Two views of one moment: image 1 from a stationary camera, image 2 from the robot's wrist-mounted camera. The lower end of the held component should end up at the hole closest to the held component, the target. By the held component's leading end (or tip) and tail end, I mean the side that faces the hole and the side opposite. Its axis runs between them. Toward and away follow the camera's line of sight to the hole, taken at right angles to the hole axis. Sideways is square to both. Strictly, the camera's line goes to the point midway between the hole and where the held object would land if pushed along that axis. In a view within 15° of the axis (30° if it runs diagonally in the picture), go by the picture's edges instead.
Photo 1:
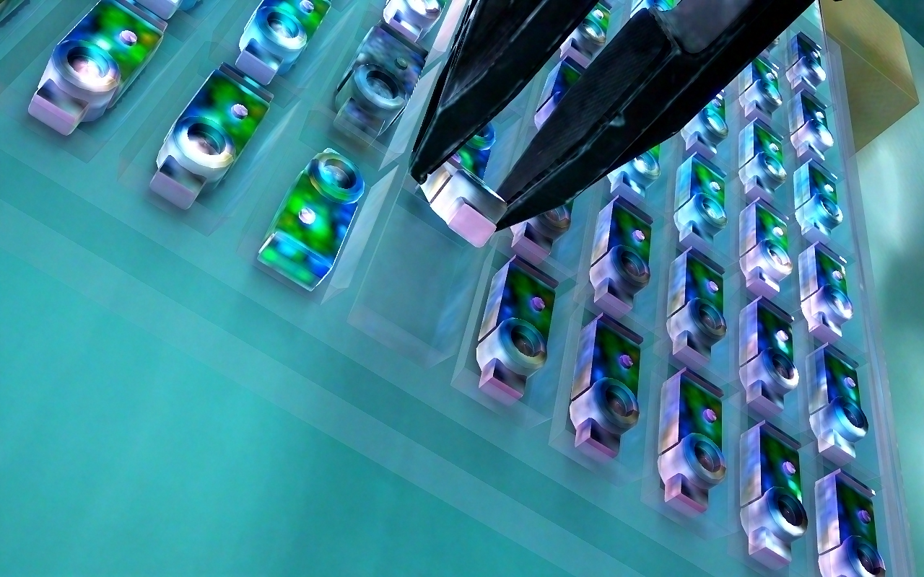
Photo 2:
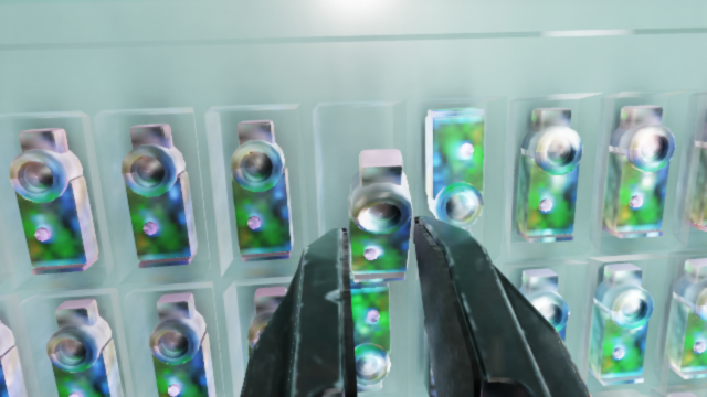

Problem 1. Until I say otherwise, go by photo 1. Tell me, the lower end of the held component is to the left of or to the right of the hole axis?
left

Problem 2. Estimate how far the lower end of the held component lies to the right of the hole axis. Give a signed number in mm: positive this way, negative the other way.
-2.9

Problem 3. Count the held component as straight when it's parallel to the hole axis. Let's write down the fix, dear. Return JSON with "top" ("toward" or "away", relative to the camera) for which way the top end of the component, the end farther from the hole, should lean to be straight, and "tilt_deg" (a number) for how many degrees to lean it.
{"top": "toward", "tilt_deg": 31}

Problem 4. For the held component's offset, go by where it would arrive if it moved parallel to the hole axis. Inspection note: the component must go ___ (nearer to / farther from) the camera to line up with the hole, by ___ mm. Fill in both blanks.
Nearer to, 1.3 mm

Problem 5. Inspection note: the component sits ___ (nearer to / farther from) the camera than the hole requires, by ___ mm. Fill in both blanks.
Farther from, 1.3 mm

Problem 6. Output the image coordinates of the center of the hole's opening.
(429, 259)

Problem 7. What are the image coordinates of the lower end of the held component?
(450, 216)

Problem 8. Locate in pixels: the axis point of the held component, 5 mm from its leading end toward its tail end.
(466, 195)

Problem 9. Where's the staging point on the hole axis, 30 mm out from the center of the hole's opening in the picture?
(518, 166)

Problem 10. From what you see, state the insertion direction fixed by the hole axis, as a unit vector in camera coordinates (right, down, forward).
[-0.55, 0.54, 0.64]

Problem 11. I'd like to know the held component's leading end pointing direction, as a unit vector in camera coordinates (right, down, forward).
[-0.61, 0.78, 0.16]

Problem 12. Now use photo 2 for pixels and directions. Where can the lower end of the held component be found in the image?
(378, 206)

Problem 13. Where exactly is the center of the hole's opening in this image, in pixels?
(361, 188)

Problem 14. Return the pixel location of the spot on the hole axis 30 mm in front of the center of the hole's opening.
(379, 224)

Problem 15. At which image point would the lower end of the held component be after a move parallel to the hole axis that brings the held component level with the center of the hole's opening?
(372, 196)

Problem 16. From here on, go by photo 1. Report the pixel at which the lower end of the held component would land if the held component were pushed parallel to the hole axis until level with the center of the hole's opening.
(421, 246)

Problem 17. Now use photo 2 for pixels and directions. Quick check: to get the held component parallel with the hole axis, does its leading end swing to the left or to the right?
left
